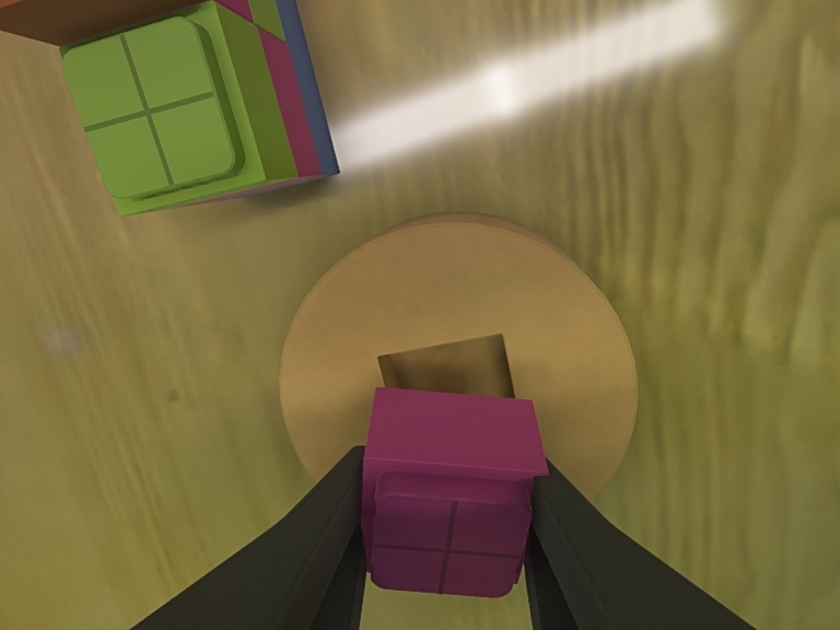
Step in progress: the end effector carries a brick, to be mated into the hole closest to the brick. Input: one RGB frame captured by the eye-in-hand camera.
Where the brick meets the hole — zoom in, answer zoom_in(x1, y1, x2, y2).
zoom_in(320, 230, 670, 580)
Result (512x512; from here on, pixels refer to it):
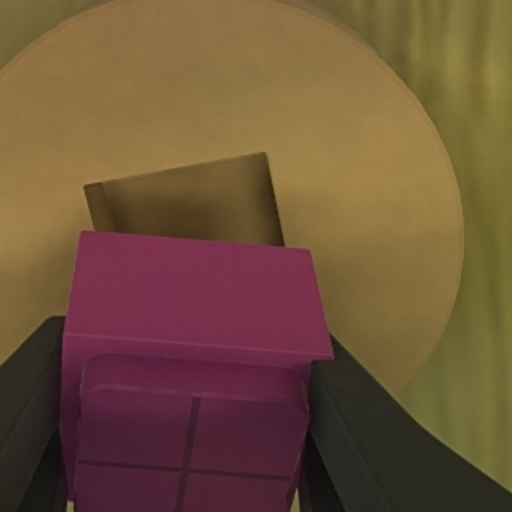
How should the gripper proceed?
Tilt the brick's rear end 5 degrees to the left and 14 degrees nearer to the camera, pivoting on its leading end. Turn it 19 degrees anticlockwise, as seen from its rear end. Then guide it straight in.
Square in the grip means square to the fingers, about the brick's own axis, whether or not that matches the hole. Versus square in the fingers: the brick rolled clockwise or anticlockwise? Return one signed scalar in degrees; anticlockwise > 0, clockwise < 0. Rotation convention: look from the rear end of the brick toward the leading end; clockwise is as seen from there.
-6
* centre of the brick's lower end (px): (183, 324)
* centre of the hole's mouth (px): (192, 253)
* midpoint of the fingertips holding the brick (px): (181, 350)
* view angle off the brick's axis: 45 degrees
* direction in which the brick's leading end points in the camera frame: [0.03, -0.51, 0.86]
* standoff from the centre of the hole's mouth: 25.1 mm
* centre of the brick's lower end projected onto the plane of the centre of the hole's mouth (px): (192, 251)
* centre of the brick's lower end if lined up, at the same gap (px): (183, 326)
